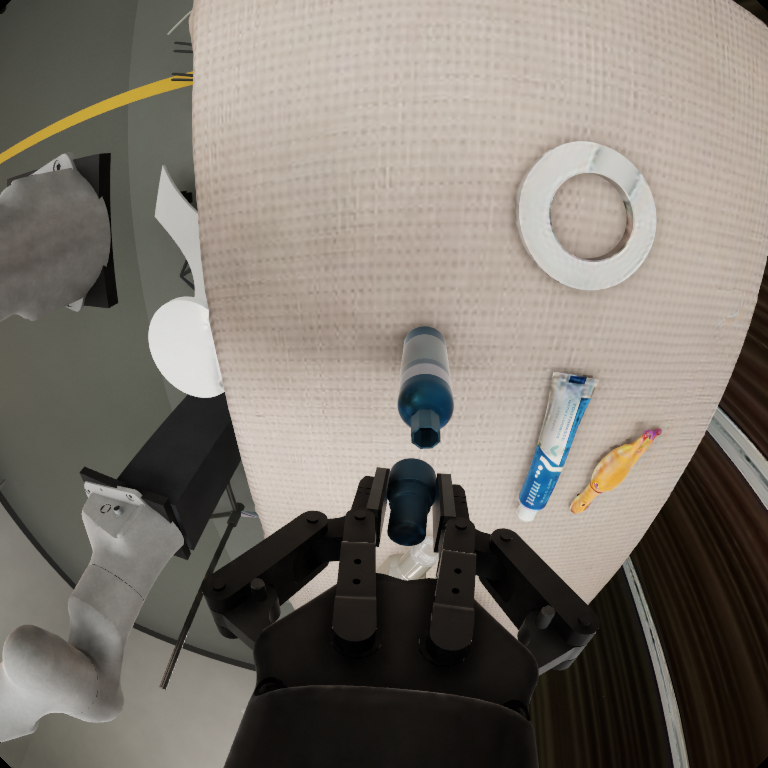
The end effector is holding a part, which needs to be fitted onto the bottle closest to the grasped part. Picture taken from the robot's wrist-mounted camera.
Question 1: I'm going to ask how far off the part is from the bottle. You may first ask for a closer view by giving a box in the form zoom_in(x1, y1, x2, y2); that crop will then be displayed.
zoom_in(310, 410, 520, 620)
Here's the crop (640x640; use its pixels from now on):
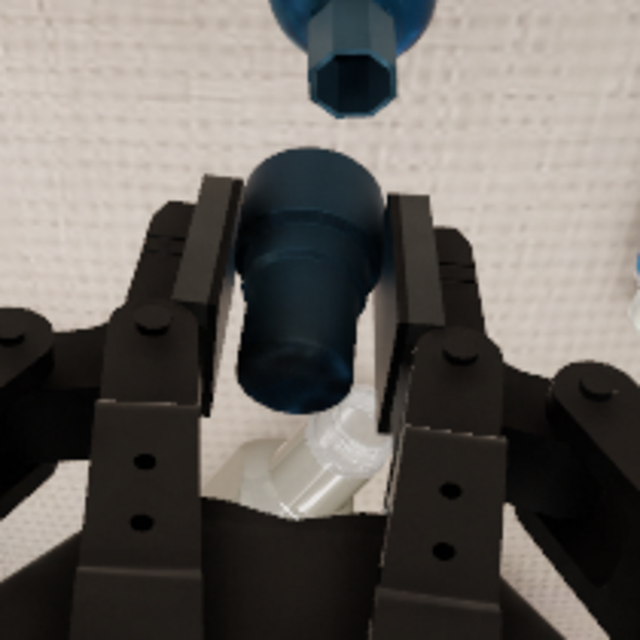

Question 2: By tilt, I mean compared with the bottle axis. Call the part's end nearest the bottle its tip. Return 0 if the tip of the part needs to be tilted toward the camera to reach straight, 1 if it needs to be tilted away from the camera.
0

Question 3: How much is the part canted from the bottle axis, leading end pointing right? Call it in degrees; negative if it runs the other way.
0.9

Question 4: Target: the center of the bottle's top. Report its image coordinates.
(353, 84)

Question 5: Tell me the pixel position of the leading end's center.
(314, 198)

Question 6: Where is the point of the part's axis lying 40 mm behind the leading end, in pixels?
(301, 375)

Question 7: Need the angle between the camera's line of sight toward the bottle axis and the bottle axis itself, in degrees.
39.0 degrees

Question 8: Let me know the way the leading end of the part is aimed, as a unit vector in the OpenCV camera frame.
[0.11, -0.46, 0.88]

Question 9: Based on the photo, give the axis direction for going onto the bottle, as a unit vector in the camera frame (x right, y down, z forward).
[0.09, -0.51, 0.86]

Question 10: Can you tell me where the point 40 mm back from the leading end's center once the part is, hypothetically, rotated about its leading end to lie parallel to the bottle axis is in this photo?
(306, 384)

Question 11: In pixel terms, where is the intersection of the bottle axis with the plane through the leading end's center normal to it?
(353, 206)

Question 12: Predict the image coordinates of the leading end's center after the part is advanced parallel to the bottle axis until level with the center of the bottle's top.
(318, 77)
